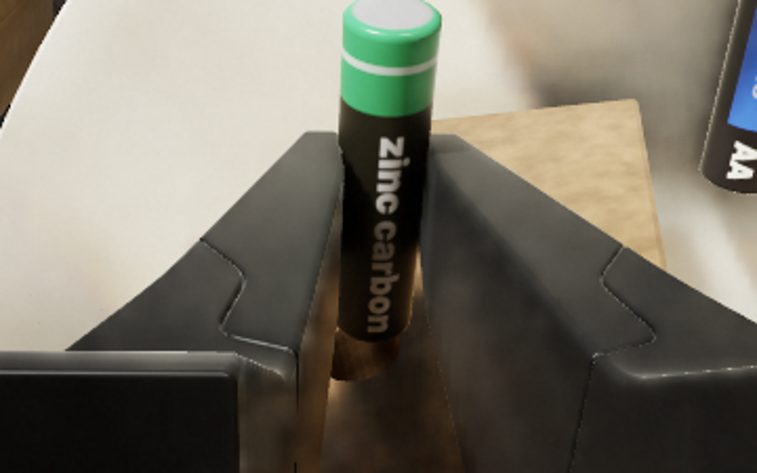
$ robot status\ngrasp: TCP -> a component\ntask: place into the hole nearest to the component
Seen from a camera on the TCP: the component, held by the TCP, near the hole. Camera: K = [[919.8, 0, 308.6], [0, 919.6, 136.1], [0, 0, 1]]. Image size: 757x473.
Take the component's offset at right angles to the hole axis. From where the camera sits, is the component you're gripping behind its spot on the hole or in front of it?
Behind
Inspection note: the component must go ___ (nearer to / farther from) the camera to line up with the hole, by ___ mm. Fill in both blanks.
Nearer to, 1 mm
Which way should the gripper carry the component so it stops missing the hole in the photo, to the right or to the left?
It should carry it to the left.
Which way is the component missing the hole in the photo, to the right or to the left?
It's missing it to the right.
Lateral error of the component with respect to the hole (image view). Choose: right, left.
Right
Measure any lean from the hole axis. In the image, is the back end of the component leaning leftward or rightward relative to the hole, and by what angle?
Rightward, 13°
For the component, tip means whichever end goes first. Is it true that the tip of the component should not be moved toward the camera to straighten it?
No
